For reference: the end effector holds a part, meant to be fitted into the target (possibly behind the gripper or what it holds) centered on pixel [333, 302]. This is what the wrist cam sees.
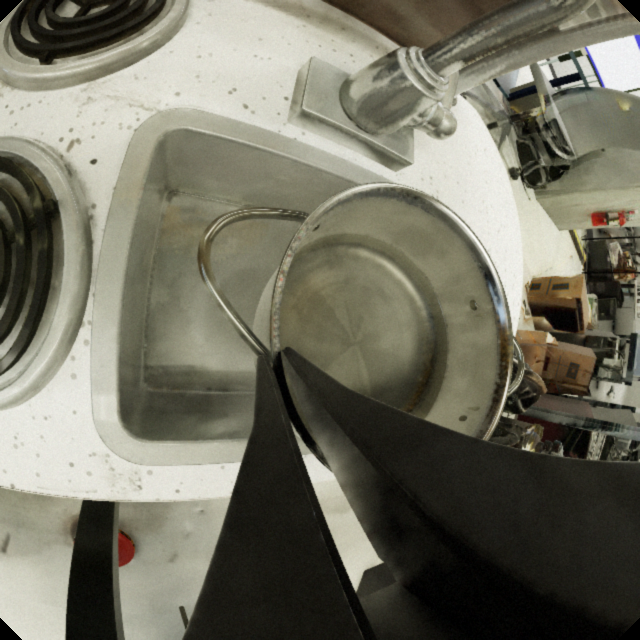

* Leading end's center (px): (354, 344)
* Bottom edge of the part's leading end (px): (351, 437)
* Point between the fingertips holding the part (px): (273, 358)
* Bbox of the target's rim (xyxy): [120, 124, 451, 440]
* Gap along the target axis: 13 mm
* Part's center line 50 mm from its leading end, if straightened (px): (423, 358)
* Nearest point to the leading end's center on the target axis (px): (347, 302)
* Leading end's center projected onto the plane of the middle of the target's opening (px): (341, 341)
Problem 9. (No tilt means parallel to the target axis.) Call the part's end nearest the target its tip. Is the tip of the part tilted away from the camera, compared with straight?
Yes
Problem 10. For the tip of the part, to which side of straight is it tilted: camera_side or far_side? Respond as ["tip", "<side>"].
["tip", "far_side"]
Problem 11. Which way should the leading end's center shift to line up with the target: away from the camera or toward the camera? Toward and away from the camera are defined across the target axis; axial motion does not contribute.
Toward
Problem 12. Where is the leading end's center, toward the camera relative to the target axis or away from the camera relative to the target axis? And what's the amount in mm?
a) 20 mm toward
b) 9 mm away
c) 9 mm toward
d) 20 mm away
b
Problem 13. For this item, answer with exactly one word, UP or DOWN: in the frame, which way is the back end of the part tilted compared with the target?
UP
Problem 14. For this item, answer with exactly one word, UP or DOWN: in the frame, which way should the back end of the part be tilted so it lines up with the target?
DOWN
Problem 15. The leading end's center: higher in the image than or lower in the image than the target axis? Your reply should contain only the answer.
Lower
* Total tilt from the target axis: 13.5 deg
